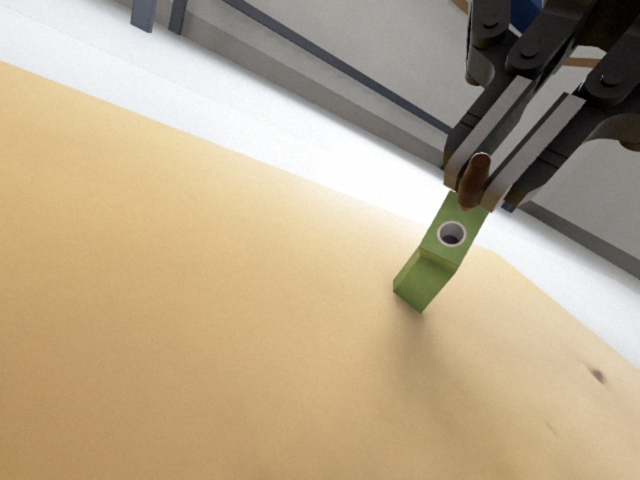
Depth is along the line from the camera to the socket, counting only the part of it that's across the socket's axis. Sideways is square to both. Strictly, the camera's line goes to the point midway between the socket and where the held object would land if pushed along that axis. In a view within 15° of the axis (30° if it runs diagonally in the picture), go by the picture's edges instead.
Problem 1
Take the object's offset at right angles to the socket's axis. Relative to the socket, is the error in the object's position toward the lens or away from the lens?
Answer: Away from the lens

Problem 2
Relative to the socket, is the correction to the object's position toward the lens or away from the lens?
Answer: Toward the lens

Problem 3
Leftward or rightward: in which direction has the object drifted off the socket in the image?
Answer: Rightward

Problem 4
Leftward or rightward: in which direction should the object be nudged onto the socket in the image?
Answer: Leftward
